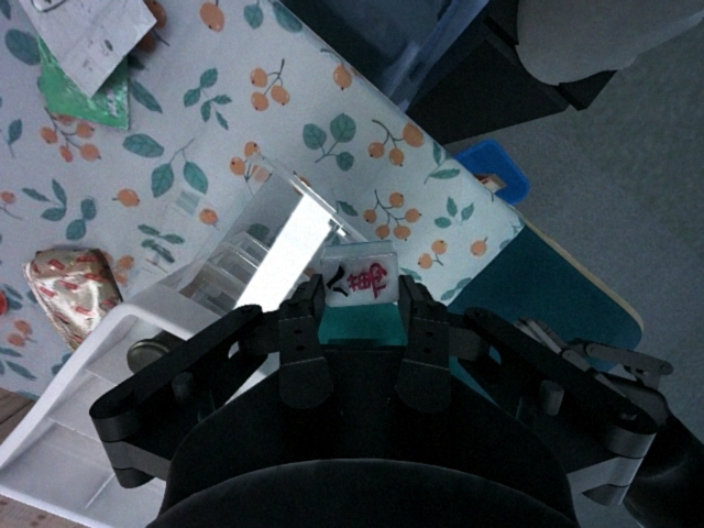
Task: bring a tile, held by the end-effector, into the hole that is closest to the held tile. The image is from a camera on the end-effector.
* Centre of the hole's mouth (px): (367, 351)
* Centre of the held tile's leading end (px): (363, 296)
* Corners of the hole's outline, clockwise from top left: (328, 338), (403, 338), (414, 367), (325, 367)
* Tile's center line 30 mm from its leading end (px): (358, 253)
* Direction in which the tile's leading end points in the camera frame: [0.11, 0.91, 0.40]
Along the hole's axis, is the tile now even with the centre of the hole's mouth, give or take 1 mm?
No
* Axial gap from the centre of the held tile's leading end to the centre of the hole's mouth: 25.7 mm
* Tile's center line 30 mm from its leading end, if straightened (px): (365, 251)
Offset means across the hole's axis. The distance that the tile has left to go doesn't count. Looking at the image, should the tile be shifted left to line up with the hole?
No
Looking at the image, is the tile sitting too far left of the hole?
Yes
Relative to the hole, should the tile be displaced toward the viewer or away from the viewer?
Toward the viewer
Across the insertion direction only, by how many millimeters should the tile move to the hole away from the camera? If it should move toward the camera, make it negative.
-20.9 mm
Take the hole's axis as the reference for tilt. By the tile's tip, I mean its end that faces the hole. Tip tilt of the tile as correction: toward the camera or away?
As correction, the tip should be tilted 5° toward the camera.
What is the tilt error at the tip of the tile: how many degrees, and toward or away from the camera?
5° away from the camera
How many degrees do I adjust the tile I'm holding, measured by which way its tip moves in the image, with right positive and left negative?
-7°
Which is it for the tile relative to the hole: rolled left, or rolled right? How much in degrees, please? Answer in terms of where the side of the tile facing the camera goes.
Left, 4°
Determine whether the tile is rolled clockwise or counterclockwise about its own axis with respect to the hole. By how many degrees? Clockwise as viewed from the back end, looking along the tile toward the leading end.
Clockwise, 4°
